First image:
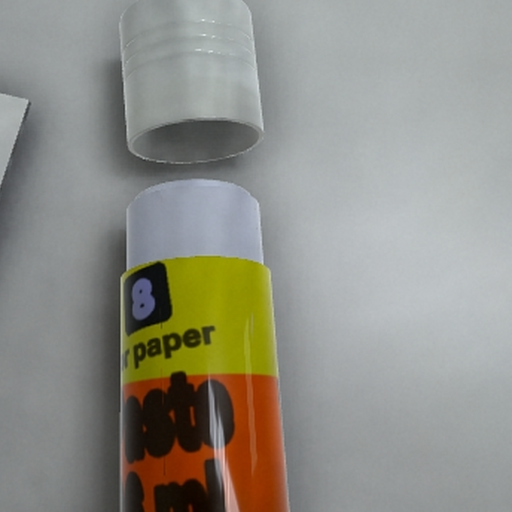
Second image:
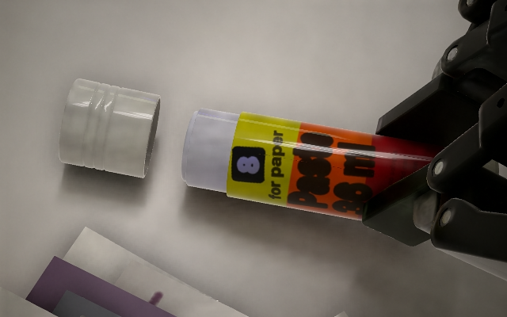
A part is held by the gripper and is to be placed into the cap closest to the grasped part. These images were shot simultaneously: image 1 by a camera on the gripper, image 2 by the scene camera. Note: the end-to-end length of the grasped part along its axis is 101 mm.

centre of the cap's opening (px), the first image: (196, 142)
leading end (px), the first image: (192, 200)
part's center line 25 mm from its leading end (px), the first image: (197, 322)
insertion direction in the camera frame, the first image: [-0.09, -0.96, 0.25]
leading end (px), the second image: (189, 145)
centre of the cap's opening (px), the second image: (152, 136)
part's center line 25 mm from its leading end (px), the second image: (261, 158)
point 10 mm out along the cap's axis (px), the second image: (180, 142)
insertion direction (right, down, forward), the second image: [-0.98, -0.20, -0.04]
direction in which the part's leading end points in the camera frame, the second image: [-0.98, -0.17, 0.08]
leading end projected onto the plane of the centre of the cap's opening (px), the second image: (151, 138)
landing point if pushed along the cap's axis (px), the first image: (187, 140)
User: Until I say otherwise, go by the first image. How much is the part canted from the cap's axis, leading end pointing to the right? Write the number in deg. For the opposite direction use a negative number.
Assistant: 2
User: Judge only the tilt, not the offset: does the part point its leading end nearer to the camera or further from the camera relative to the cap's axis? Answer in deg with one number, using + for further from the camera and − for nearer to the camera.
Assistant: 7
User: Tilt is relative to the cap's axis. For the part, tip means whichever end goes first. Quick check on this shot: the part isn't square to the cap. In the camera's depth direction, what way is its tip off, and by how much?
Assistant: Away from the camera, 7°
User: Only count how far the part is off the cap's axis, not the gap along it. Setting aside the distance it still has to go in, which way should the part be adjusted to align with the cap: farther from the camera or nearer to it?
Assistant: Farther
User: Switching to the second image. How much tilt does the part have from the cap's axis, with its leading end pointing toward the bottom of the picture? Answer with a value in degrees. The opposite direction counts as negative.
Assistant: 1
